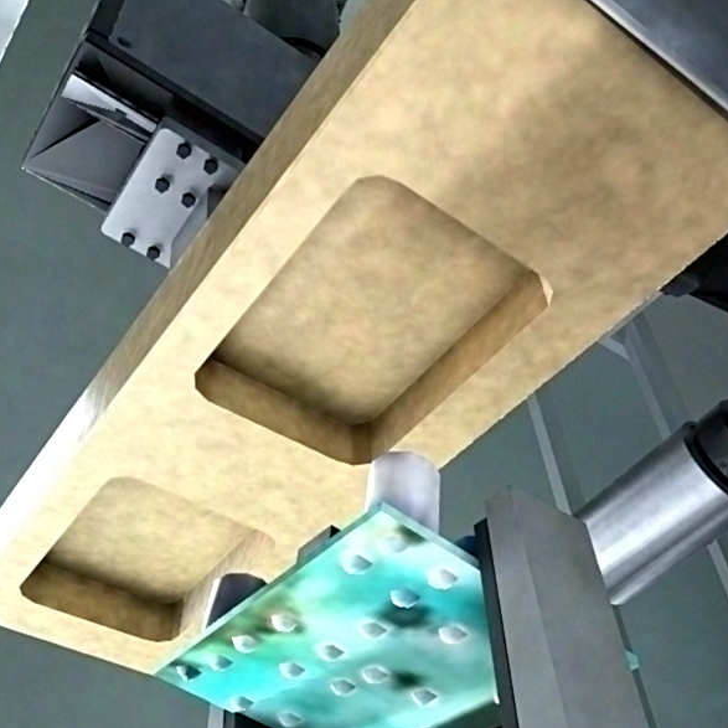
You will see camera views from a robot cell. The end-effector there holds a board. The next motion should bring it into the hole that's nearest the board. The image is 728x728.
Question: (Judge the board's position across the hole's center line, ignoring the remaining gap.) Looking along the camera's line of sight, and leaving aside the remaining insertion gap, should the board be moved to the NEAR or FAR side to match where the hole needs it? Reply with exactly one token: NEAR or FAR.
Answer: NEAR

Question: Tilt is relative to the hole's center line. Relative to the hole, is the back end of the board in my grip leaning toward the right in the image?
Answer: No

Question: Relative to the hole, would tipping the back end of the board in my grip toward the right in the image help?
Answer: Yes

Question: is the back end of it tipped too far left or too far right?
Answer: left

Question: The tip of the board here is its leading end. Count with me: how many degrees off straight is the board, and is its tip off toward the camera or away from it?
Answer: 2 degrees, away from the camera.

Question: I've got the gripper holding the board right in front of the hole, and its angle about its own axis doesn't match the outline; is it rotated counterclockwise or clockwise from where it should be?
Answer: It's rotated 2° clockwise from where it should be.

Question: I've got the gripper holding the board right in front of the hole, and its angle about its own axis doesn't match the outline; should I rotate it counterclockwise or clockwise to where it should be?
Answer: Rotate it 2° counterclockwise.
